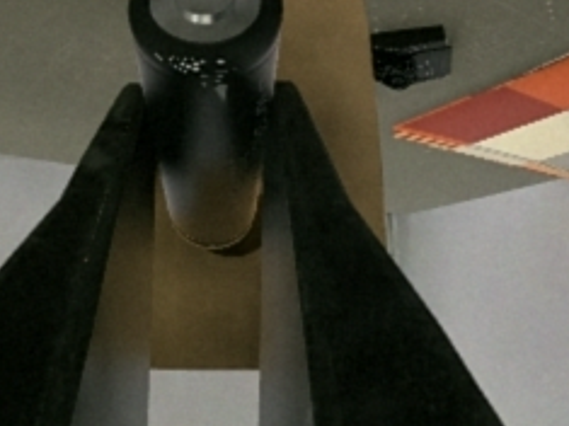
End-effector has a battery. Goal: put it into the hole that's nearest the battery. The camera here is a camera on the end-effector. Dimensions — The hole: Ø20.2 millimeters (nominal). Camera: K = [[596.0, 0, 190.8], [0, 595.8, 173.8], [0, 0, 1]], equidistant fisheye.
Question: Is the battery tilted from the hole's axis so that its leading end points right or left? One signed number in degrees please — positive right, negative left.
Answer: -1

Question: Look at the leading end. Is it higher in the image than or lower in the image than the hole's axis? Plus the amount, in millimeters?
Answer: 0.1 mm higher

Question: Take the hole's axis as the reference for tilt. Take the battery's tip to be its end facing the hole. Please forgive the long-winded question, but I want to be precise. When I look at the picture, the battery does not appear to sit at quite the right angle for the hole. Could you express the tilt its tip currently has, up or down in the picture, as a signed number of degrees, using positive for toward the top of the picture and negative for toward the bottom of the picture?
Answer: -9°

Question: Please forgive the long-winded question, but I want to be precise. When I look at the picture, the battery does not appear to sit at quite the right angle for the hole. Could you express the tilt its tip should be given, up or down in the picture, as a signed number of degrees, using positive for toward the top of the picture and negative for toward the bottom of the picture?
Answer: +9°
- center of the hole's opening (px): [232, 210]
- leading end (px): [212, 208]
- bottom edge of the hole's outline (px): [233, 257]
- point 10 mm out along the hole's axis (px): [232, 201]
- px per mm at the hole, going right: 4.6
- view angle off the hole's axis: 11°
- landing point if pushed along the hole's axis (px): [212, 210]
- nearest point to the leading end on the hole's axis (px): [232, 208]
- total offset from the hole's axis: 4.3 mm
